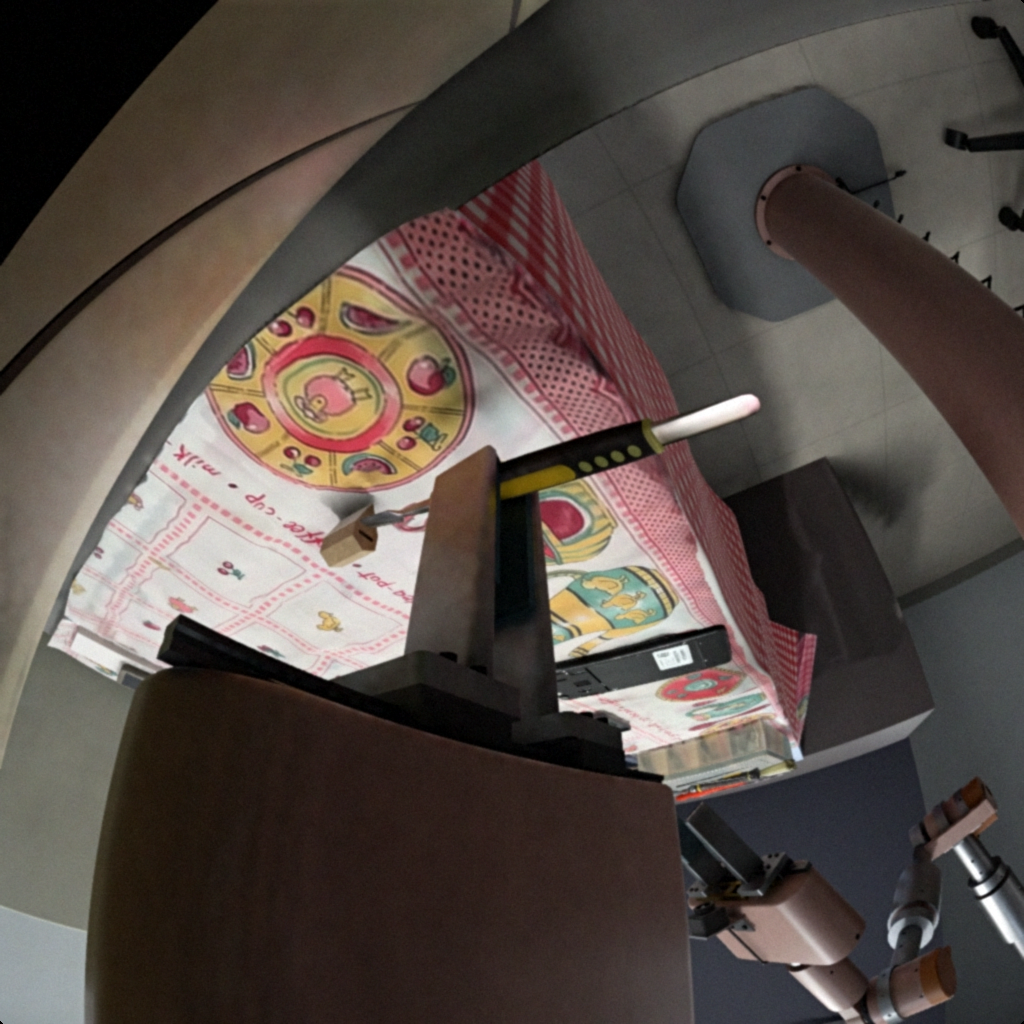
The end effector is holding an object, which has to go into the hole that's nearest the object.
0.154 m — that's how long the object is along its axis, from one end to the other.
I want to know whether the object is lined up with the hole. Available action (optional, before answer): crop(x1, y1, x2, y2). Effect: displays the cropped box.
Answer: crop(320, 470, 420, 570)
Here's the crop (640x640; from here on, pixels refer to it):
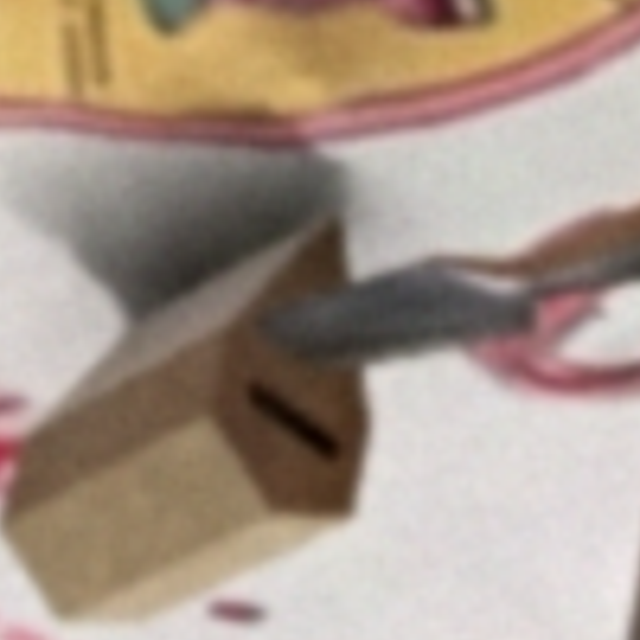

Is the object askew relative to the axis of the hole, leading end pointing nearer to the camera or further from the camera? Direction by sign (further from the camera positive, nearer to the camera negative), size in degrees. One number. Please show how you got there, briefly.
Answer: Leading end at [280, 349]
30 mm back along its center line: [564, 255]
If it were straight, that would be at [620, 167]
The difference has a component of 73.6 px nearer to the camera
At about 9.82 px/mm, that's 73.6 / 9.82 = 7.5 mm
Its back end leans asin(7.5 / 30) = 14° that way, so its leading end points further from the camera
Final answer: 14

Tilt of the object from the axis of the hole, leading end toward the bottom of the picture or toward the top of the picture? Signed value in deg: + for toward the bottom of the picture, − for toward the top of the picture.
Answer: -6

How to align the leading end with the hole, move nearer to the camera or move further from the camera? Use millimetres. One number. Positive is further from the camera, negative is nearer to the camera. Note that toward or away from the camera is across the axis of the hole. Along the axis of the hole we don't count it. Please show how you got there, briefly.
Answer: Leading end at [280, 349], hole at [293, 421]
Gap along the axis ≈ 5.0 mm
Pushed straight in, it lands at [229, 376]
Its miss has a component of 35.7 px nearer to the camera
Scale that way ≈ 10.04 px/mm
Offset = 35.7 / 10.04 = 3.6 mm
Final answer: 3.6
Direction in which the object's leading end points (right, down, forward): [-0.76, 0.20, 0.62]
